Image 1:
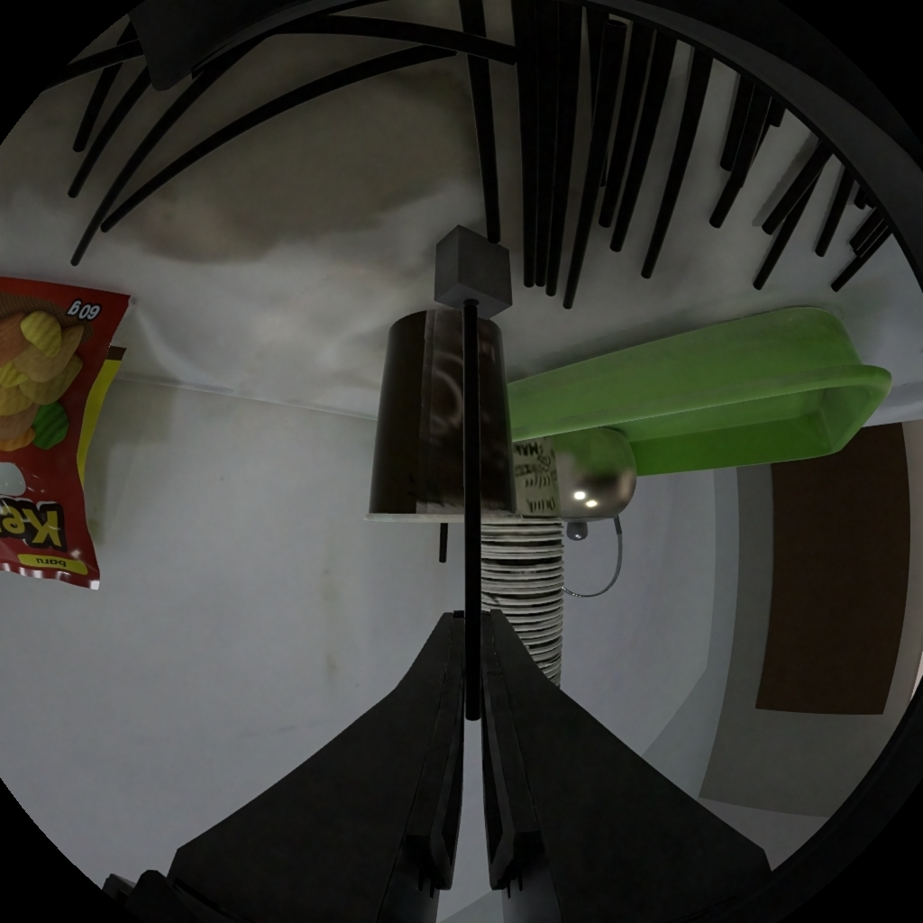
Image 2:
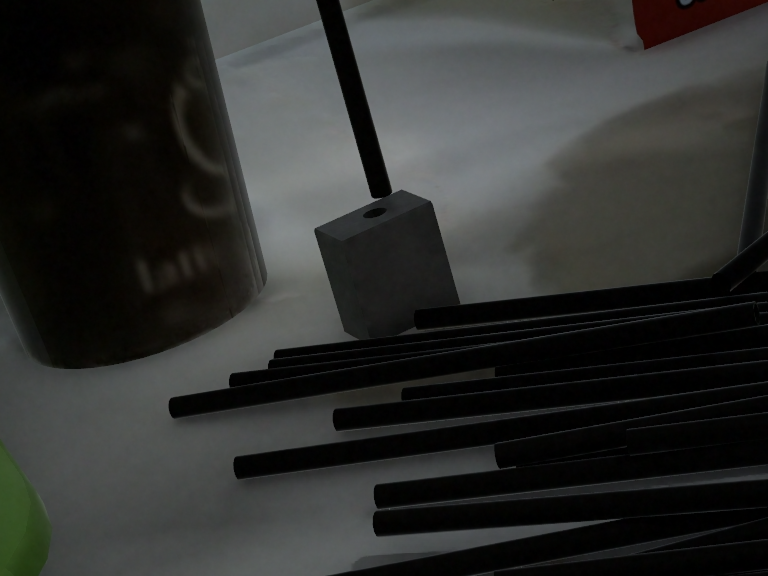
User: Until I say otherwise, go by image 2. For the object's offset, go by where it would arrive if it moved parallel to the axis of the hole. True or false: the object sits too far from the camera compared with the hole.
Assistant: False
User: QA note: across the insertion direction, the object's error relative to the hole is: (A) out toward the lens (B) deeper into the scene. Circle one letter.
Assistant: A
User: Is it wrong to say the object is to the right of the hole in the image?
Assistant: No
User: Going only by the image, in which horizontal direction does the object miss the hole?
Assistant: Rightward
